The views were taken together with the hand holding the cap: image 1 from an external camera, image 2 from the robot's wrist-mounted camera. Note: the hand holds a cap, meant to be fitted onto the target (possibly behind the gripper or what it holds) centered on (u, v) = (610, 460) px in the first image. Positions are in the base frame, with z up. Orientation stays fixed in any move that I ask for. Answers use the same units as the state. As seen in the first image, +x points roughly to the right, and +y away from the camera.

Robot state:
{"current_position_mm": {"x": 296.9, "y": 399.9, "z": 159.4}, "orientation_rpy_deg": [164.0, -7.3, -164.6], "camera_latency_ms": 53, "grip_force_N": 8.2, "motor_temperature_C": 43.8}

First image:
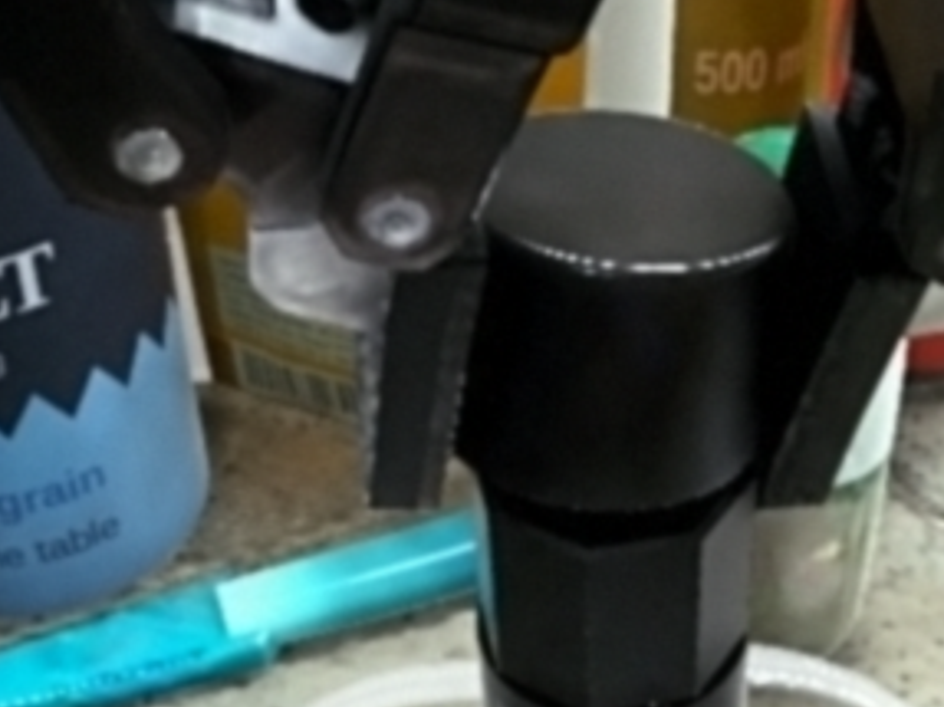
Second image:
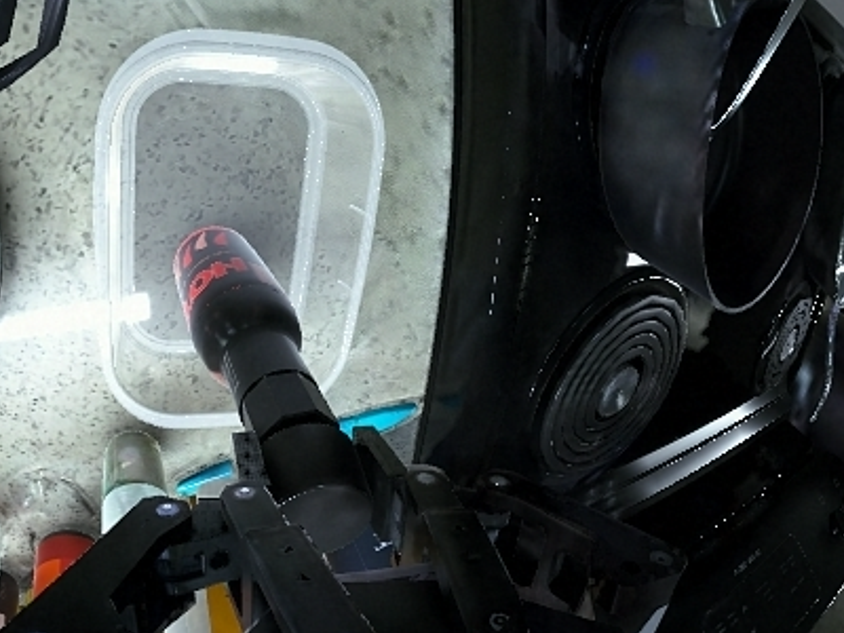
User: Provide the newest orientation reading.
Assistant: [164.0, -7.3, -164.6]
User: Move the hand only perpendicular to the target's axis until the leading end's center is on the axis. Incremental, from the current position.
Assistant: {"x": 2.0, "y": -4.4, "z": 0.0}
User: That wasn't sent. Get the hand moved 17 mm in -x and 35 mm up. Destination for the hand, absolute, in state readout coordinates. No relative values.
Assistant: {"x": 279.9, "y": 399.9, "z": 194.4}
